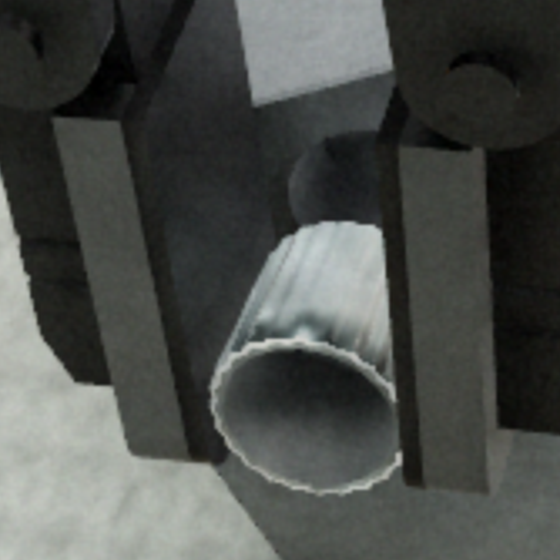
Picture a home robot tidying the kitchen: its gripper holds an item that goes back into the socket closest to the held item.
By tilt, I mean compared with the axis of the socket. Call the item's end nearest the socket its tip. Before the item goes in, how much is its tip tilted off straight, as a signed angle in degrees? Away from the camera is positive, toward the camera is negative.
+6°

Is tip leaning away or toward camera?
away

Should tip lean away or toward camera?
toward
